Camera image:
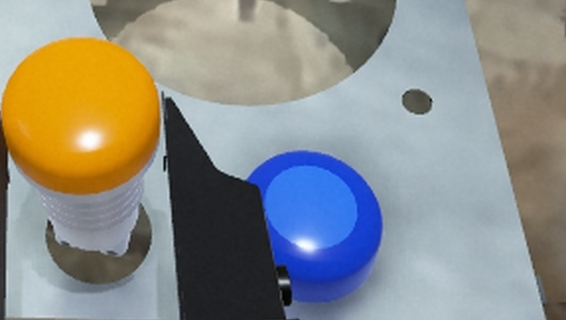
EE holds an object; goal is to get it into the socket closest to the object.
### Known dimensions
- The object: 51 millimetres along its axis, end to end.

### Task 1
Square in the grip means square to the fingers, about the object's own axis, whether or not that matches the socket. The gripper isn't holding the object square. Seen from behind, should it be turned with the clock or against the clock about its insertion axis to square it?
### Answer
It should be turned against the clock.
